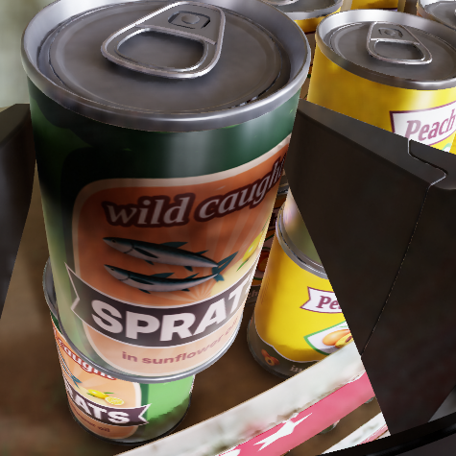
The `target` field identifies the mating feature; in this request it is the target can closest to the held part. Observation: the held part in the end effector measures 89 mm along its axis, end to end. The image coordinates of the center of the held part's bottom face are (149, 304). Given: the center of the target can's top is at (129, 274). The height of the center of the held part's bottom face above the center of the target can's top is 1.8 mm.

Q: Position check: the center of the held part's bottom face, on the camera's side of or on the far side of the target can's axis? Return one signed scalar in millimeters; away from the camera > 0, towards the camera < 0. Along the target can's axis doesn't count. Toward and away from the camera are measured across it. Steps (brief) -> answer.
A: Leading end at (149, 304), target can at (129, 274)
Gap along the axis ≈ 1.8 mm
Pushed straight on, it lands at (149, 307)
Its miss has a component of 33.1 px towards the camera
Scale that way ≈ 2.53 px/mm
Offset = 33.1 / 2.53 = 13.1 mm
Final answer: -13.1

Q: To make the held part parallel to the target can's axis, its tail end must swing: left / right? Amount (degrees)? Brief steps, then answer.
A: Leading end at (149, 304)
50 mm back along its center line: (158, 185)
If it were straight, that would be at (155, 178)
The difference has a component of 2.9 px right
At about 4.43 px/mm, that's 2.9 / 4.43 = 0.7 mm
Its tail end leans asin(0.7 / 50) = 1° that way, so its leading end points left
Final answer: 1° left

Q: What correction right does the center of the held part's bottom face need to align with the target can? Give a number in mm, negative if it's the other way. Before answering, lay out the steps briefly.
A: Leading end at (149, 304), target can at (129, 274)
Gap along the axis ≈ 1.8 mm
Pushed straight on, it lands at (149, 307)
Its miss has a component of 21.2 px right
Scale that way ≈ 3.35 px/mm
Offset = 21.2 / 3.35 = 6.3 mm
Final answer: -6.3

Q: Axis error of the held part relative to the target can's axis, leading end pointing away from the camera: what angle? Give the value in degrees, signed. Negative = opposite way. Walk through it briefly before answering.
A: Leading end at (149, 304)
50 mm back along its center line: (158, 185)
If it were straight, that would be at (155, 178)
The difference has a component of 7.2 px towards the camera
At about 2.84 px/mm, that's 7.2 / 2.84 = 2.5 mm
Its tail end leans asin(2.5 / 50) = 3° that way, so its leading end points away from the camera
Final answer: 3

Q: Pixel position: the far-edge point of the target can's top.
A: (131, 215)

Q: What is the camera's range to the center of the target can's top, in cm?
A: 16.4 cm

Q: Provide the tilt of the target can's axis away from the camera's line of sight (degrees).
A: 39
